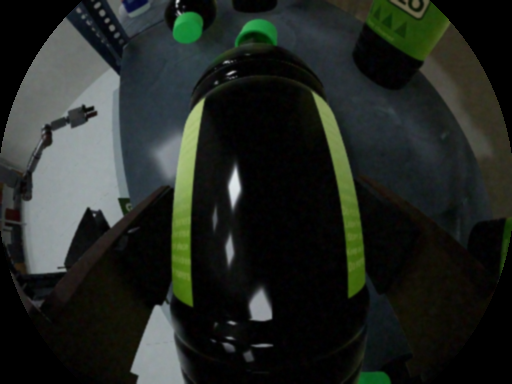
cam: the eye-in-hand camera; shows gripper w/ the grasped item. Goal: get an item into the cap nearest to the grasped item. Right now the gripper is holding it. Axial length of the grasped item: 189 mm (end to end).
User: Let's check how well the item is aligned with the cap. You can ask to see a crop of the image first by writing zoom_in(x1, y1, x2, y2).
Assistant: zoom_in(190, 10, 330, 150)
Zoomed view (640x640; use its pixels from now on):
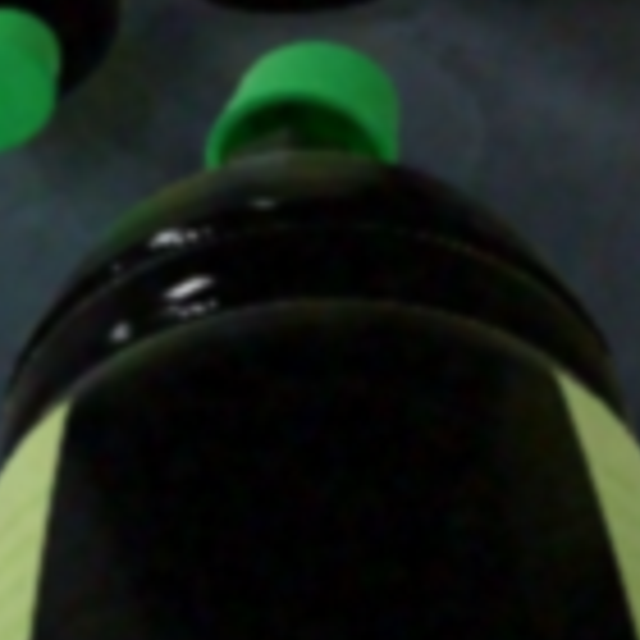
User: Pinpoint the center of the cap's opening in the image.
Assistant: x=299, y=166
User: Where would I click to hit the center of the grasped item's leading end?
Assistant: x=293, y=192
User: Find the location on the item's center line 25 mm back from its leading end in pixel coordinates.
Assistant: x=300, y=272
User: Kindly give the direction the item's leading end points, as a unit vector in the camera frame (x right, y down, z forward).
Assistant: [-0.04, -0.95, 0.30]
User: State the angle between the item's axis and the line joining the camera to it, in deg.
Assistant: 28
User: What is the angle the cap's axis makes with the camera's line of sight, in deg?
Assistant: 32
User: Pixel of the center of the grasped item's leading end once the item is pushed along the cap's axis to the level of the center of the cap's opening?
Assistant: x=299, y=174
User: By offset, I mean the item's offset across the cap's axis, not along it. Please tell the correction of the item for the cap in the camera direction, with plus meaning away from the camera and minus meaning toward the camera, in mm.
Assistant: -1.5 mm
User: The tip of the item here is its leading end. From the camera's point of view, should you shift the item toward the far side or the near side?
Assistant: The near side
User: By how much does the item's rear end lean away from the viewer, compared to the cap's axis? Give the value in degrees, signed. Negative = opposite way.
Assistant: -7
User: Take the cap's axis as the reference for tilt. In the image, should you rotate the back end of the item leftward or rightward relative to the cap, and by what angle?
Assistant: Leftward, 9°
